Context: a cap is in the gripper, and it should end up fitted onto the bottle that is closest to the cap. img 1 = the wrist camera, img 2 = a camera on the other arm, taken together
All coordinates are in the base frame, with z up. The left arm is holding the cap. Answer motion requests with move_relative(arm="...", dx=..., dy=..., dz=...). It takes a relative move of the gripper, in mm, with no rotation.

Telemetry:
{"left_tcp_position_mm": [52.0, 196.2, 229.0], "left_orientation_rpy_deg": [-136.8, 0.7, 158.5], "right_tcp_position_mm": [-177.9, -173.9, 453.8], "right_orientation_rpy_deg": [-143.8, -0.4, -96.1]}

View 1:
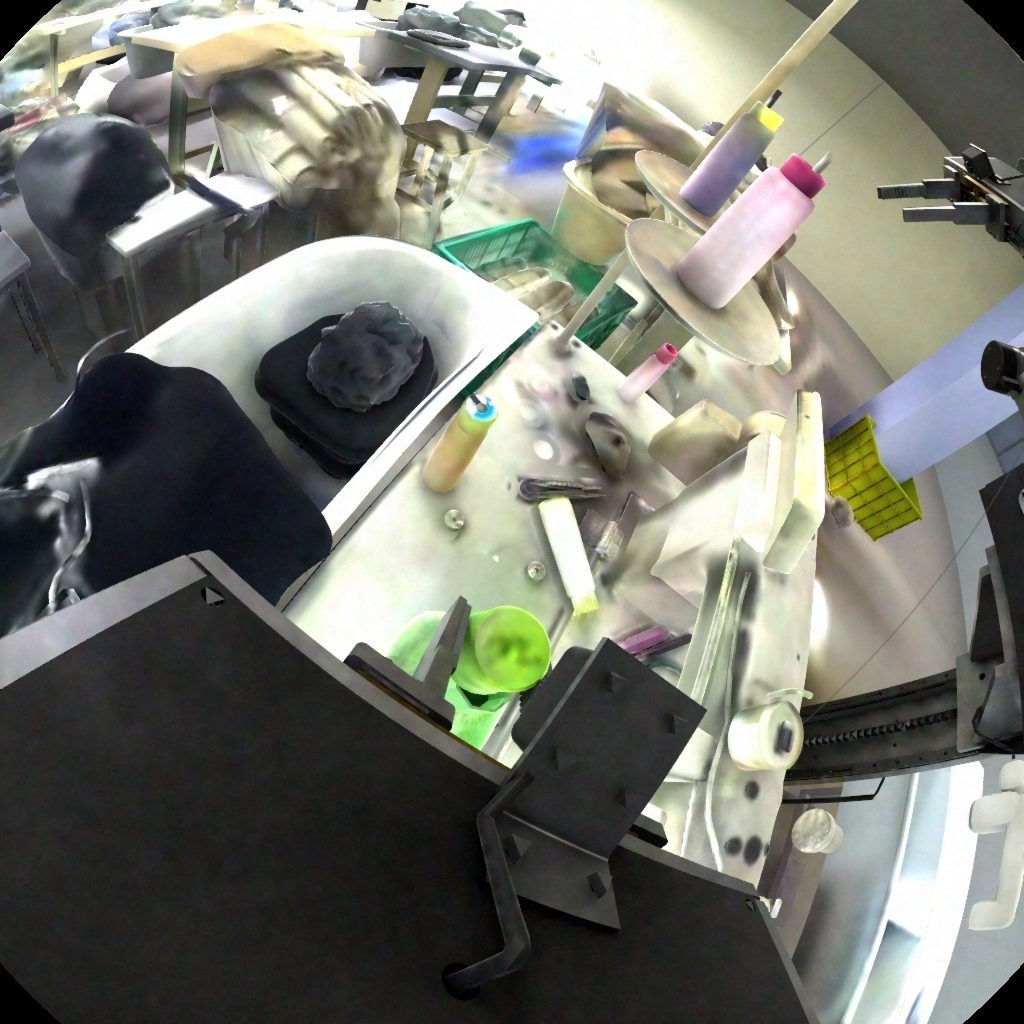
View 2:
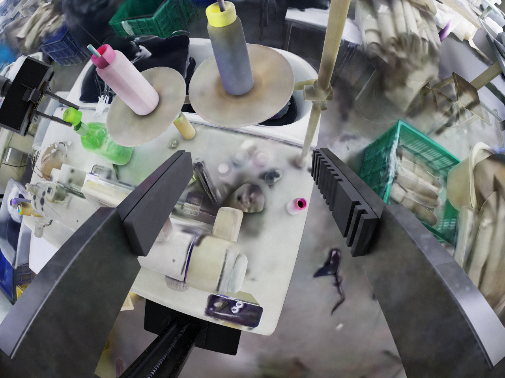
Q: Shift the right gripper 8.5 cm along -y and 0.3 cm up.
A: move_relative(arm="right", dx=0.0, dy=-85.0, dz=3.0)
